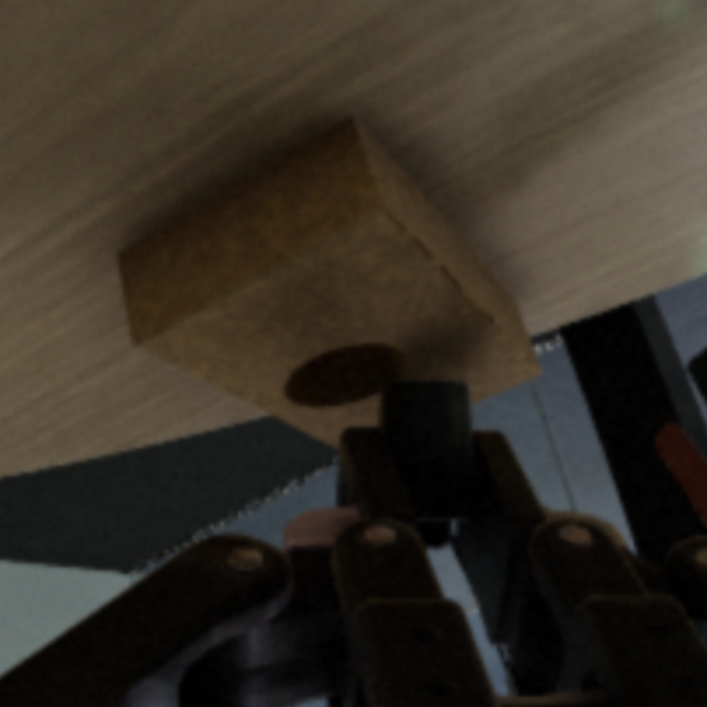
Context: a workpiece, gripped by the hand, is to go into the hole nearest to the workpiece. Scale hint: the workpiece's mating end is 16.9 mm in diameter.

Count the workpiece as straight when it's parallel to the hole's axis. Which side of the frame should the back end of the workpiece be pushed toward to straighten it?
Right

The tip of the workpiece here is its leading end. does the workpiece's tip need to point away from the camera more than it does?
yes

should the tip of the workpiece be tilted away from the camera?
yes
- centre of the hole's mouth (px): [346, 377]
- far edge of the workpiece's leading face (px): [429, 386]
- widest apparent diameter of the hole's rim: 128 px
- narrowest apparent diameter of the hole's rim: 56 px
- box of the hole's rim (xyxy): [284, 343, 407, 407]
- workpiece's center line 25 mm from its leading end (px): [423, 526]
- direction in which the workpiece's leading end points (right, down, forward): [0.01, -1.00, -0.02]
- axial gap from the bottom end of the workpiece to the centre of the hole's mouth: 6 mm
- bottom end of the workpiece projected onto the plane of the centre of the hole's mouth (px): [415, 353]
